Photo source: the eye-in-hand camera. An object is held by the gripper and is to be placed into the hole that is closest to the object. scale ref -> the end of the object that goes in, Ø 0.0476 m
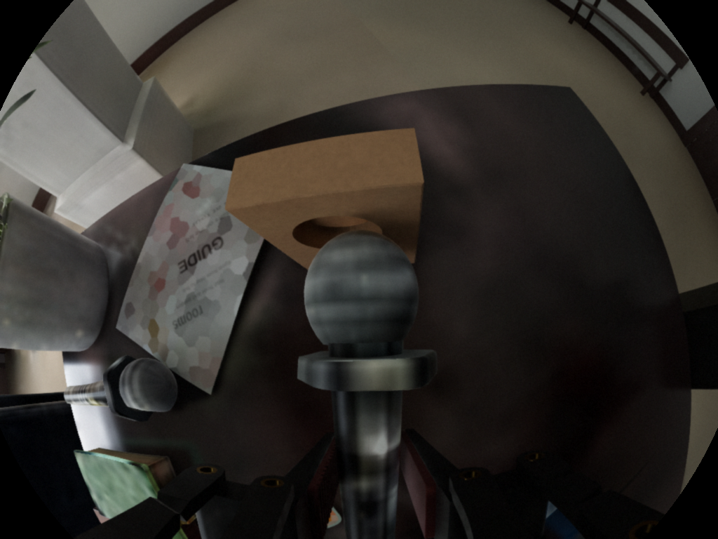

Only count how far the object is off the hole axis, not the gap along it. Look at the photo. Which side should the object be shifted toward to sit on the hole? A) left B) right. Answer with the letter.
A
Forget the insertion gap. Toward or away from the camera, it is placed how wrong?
Too much toward the camera
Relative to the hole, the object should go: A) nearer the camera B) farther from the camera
B
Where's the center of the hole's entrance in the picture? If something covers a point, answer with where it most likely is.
(337, 235)
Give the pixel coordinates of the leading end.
(359, 233)
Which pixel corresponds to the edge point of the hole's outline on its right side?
(382, 234)
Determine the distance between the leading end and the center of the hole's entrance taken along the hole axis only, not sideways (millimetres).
5.3
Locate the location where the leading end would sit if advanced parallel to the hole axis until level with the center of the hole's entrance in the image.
(359, 224)
